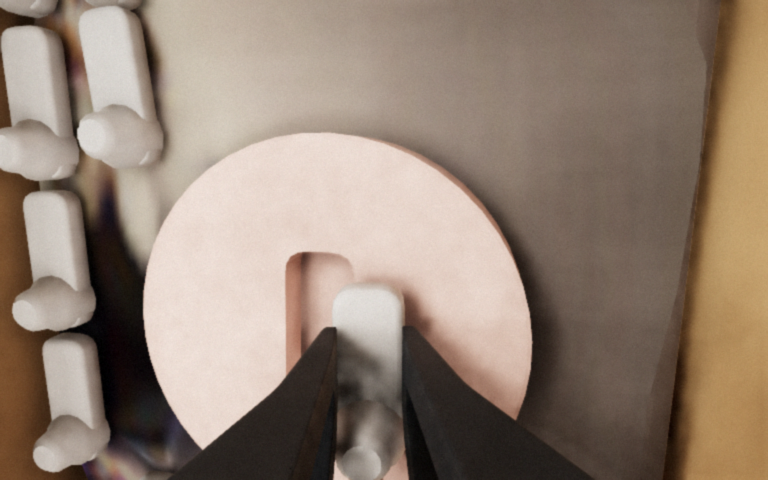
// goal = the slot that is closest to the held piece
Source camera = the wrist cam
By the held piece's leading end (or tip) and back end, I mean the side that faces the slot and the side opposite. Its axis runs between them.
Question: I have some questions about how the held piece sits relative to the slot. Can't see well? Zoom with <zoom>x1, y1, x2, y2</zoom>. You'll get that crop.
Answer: <zoom>160, 60, 580, 480</zoom>
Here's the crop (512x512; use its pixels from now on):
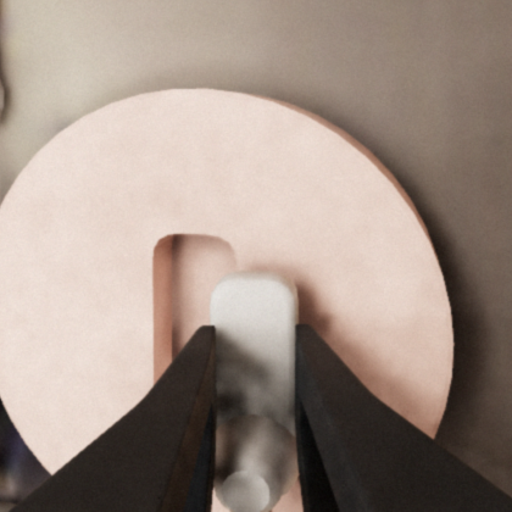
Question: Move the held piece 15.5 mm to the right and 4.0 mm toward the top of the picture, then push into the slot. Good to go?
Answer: No. That move goes the wrong way. Swing the held piece's back end 5° to the left, pivoting on its leading end. Move the held piece 15.5 mm to the left and 4.0 mm toward the top of the picture. Then slide it straight in.
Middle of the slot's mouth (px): (196, 341)
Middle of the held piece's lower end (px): (258, 375)
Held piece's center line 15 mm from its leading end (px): (247, 412)
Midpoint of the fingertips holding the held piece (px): (255, 349)
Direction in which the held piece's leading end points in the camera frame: [0.11, -0.18, 0.98]
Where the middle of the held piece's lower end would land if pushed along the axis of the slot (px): (264, 364)
